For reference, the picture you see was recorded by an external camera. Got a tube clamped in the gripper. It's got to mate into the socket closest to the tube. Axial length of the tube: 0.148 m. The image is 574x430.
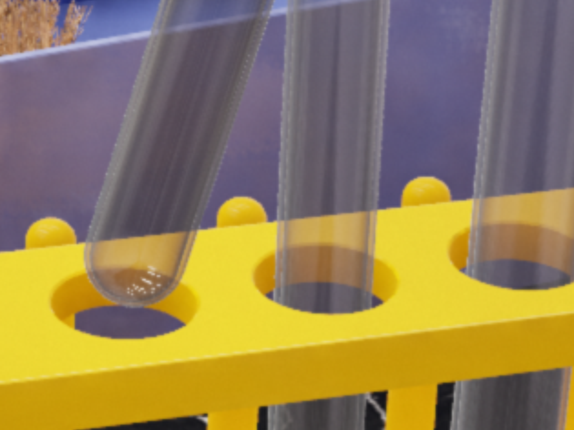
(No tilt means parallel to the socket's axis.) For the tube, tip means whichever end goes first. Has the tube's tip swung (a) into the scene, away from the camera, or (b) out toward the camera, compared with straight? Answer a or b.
a
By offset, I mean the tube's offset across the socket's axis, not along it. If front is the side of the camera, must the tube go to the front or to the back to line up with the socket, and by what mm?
To the back, 9.0 mm.
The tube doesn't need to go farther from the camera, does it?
Yes, it does.
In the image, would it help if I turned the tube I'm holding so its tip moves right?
Yes
